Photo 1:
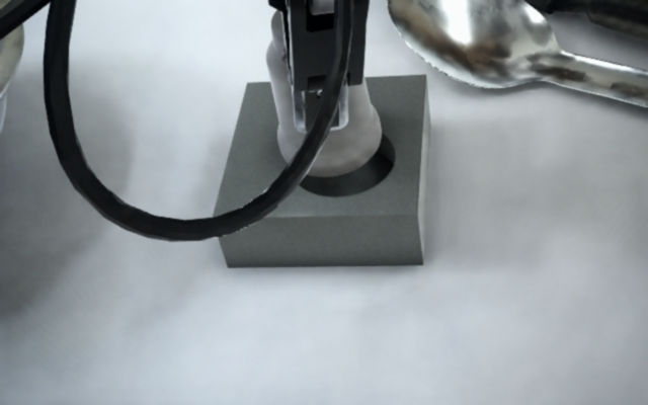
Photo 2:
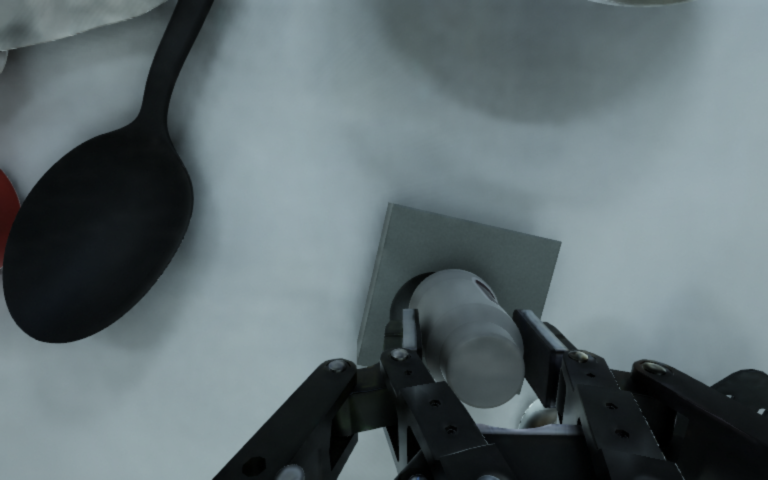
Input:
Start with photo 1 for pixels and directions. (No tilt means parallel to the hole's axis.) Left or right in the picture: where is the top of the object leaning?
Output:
Left

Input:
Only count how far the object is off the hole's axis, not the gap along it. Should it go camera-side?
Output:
Yes.

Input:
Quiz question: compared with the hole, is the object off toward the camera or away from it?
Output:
Away from it

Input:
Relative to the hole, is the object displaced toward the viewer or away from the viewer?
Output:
Away from the viewer

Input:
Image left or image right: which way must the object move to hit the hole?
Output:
Image right

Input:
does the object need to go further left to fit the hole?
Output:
no

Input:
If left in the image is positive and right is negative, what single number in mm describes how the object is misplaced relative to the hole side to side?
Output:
+3.4 mm

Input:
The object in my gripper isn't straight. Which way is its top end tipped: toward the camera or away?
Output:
Toward the camera.
